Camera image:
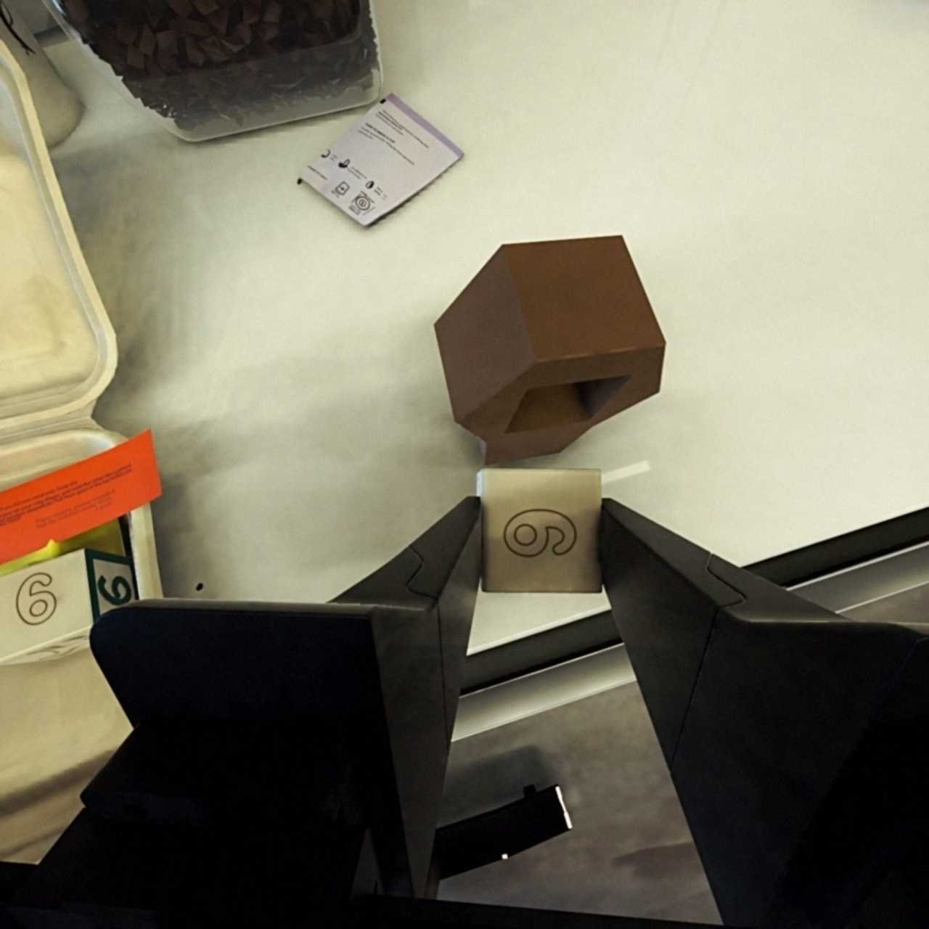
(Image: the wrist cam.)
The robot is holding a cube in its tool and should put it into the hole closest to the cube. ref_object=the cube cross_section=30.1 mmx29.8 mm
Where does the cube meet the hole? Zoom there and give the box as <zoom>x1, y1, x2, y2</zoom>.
<zoom>310, 310, 720, 720</zoom>
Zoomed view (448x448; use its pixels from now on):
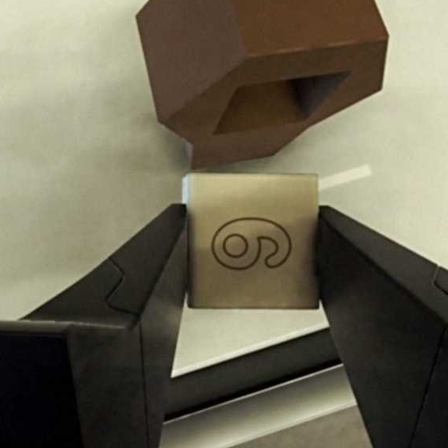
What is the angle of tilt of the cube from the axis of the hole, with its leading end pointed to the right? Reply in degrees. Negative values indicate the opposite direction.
15.4
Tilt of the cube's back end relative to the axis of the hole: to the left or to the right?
left
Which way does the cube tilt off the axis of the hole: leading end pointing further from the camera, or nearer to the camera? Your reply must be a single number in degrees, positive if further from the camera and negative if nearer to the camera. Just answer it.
-9.3
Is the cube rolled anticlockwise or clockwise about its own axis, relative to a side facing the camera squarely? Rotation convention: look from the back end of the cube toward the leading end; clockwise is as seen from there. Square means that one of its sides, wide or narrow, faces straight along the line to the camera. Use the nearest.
clockwise
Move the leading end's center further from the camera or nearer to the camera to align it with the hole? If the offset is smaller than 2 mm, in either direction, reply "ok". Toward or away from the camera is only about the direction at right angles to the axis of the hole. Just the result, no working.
further
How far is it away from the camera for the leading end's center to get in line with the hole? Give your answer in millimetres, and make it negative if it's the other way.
12
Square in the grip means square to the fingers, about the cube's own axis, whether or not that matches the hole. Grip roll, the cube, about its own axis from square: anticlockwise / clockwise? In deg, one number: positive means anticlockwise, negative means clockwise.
-5.3
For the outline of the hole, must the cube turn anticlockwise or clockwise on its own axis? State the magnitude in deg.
6.4° clockwise
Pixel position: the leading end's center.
(242, 176)
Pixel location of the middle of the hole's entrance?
(275, 106)
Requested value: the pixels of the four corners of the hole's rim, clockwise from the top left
(237, 86), (354, 69), (304, 121), (211, 136)
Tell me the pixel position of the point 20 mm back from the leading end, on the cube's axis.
(242, 254)
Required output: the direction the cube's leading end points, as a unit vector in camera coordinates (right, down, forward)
[0.01, -1.00, 0.07]
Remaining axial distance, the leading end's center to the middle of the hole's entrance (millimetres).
21 mm
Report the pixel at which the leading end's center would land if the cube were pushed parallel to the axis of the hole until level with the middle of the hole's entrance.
(223, 105)
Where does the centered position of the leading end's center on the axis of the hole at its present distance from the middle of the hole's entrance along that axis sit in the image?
(296, 172)
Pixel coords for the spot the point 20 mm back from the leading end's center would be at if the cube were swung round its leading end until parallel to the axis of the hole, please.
(262, 253)
